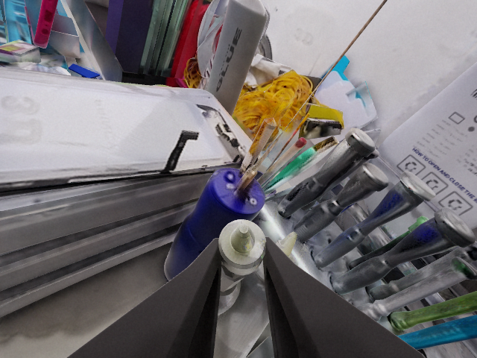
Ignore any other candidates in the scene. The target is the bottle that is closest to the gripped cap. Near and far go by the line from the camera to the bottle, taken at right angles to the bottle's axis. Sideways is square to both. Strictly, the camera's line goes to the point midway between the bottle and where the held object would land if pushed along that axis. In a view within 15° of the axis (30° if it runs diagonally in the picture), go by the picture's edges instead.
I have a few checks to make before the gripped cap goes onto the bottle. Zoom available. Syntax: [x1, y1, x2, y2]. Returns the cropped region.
[200, 160, 350, 310]
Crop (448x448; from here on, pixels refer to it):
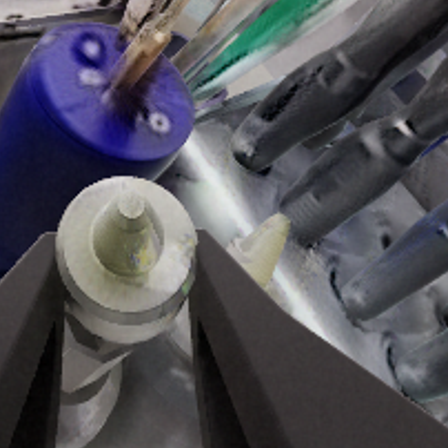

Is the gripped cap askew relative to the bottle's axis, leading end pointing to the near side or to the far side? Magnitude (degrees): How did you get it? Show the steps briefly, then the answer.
Leading end at [123, 277]
30 mm back along its center line: [124, 223]
If it were straight, that would be at [206, 193]
The difference has a component of 65.2 px to the near side
At about 5.15 px/mm, that's 65.2 / 5.15 = 12.7 mm
Its rear end leans asin(12.7 / 30) = 25° that way, so its leading end points to the far side
Answer: 25° to the far side

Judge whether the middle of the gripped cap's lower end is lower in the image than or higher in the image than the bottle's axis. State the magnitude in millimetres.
1.8 mm higher

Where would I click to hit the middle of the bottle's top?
[99, 314]

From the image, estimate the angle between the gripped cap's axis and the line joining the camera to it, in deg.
14

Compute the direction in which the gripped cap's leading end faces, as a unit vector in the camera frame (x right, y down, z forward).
[0.00, 0.54, 0.84]

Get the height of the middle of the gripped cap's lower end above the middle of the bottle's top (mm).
16.0

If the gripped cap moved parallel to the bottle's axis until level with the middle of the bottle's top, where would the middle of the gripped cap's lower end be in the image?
[89, 311]
